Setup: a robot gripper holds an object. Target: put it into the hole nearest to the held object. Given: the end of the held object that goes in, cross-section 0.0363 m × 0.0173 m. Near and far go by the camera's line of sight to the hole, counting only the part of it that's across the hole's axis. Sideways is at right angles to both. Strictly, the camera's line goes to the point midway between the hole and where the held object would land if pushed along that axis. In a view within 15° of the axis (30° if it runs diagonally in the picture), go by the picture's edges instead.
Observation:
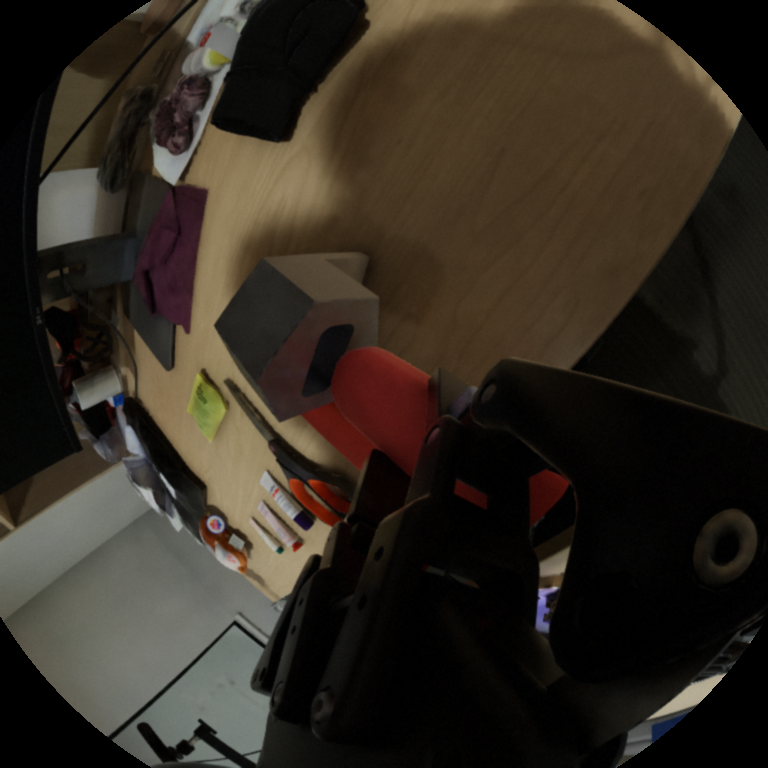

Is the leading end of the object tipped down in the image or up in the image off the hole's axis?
Down
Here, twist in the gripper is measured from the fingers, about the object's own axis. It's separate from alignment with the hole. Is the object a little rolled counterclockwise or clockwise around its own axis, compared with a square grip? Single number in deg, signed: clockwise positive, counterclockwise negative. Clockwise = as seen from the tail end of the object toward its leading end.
-7
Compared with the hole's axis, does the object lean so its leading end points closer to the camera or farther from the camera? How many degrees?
Farther, 3°
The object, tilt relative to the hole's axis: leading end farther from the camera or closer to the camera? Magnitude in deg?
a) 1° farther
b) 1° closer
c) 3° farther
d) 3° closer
c
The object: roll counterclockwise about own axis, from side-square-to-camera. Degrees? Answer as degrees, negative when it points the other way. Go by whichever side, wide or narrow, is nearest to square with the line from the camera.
+34
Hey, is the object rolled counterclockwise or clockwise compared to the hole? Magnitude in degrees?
Clockwise, 1°
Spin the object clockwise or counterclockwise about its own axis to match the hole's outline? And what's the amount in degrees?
Counterclockwise, 1°
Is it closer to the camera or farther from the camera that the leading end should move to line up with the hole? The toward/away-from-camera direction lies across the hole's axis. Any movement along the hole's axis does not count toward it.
Closer
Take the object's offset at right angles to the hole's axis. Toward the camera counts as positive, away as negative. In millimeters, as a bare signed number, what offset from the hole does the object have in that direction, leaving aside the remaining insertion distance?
-10
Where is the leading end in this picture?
(343, 368)
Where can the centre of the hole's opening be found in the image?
(327, 362)
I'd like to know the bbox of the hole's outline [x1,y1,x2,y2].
[299, 322, 357, 400]
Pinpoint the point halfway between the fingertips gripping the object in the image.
(420, 427)
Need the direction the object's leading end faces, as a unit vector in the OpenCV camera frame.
[-0.74, -0.54, 0.39]
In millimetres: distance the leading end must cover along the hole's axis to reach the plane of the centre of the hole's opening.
3 mm
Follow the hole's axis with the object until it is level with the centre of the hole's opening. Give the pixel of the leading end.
(339, 364)
